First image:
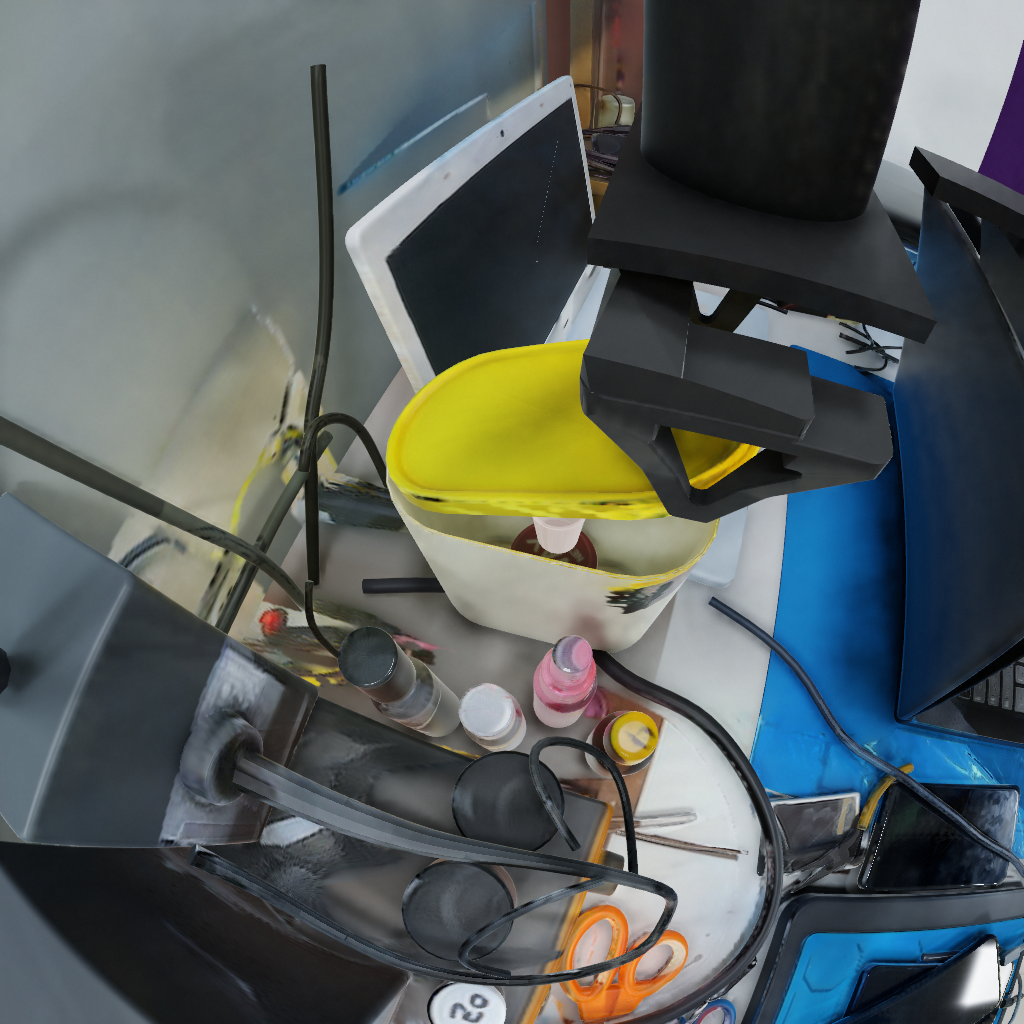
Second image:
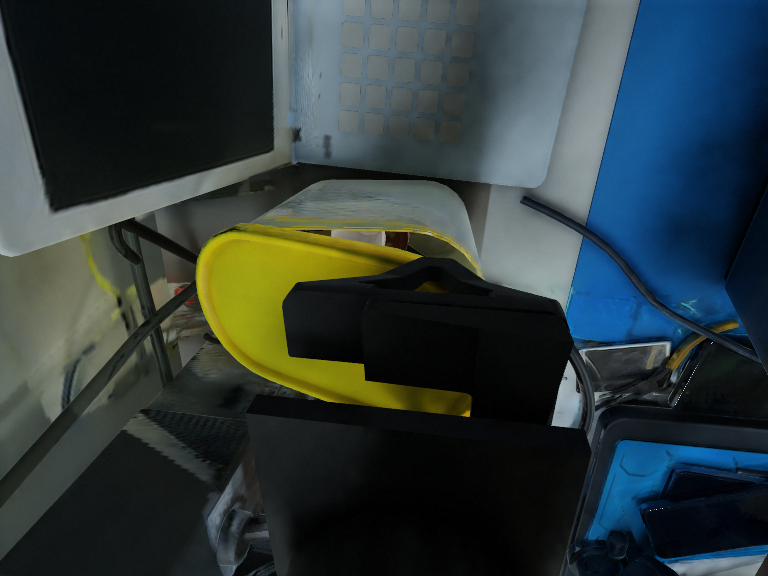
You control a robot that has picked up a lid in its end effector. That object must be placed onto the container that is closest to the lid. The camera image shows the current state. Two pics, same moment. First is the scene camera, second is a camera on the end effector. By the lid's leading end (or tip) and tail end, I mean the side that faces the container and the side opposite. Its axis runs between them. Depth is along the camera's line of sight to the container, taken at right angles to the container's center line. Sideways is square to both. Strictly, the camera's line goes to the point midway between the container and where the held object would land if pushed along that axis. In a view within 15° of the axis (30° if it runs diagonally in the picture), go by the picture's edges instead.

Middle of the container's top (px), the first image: (551, 478)
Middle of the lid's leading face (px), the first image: (558, 427)
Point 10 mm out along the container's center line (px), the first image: (551, 465)
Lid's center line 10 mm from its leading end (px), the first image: (549, 411)
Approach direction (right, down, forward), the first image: [0.05, 0.50, 0.86]
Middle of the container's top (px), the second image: (341, 297)
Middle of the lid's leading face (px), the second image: (329, 319)
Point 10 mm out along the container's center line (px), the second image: (337, 306)
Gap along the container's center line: 32.4 mm
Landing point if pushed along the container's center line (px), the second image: (344, 291)
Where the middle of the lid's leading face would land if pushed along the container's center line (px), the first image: (556, 471)
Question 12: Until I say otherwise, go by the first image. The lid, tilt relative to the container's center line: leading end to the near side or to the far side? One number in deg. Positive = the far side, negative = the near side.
-4
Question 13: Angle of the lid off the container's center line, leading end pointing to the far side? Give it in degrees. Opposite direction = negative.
-4
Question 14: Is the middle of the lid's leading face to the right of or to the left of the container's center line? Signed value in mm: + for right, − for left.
2.6
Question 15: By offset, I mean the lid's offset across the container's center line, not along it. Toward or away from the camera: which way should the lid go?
Toward the camera
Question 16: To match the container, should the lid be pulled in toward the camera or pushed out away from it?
Pulled in
